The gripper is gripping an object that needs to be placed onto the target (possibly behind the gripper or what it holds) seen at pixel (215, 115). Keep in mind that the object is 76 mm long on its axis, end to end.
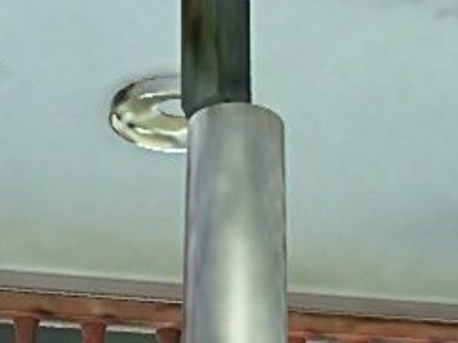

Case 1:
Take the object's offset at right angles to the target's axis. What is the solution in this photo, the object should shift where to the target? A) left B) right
A
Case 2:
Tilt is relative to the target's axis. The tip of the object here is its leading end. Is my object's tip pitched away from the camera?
Yes.
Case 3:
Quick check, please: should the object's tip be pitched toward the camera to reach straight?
Yes
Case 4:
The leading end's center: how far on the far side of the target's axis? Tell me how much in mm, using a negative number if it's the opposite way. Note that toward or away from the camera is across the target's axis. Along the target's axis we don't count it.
2
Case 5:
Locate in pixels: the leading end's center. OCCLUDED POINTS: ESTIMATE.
[235, 127]
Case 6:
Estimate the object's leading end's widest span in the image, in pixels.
97 px
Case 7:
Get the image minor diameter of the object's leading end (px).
47 px
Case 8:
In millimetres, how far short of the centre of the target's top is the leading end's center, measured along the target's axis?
1 mm
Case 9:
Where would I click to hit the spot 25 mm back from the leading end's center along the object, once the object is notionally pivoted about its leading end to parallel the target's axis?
[233, 317]
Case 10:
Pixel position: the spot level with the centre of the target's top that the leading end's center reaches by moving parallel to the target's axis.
[236, 121]
